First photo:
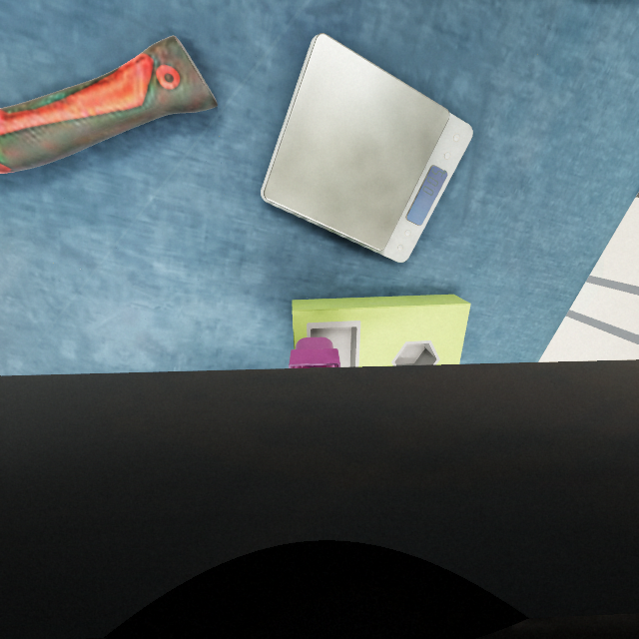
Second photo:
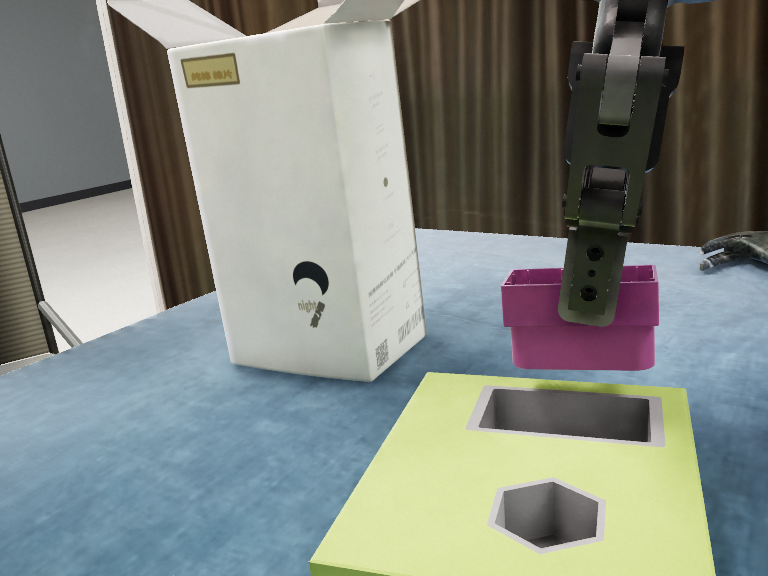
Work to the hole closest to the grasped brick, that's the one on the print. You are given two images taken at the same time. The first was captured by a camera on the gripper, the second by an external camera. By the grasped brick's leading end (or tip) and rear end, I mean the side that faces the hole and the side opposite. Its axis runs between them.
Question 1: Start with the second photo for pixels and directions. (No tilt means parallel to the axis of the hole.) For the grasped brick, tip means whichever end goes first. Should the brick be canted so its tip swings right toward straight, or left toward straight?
Left
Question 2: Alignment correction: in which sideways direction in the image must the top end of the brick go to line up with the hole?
Right
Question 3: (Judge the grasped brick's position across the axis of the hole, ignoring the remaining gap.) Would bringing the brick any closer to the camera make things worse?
No
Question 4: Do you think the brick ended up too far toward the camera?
No
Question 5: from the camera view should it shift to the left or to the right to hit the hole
to the left
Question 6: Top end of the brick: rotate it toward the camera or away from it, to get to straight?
Toward
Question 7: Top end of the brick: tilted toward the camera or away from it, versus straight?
Away
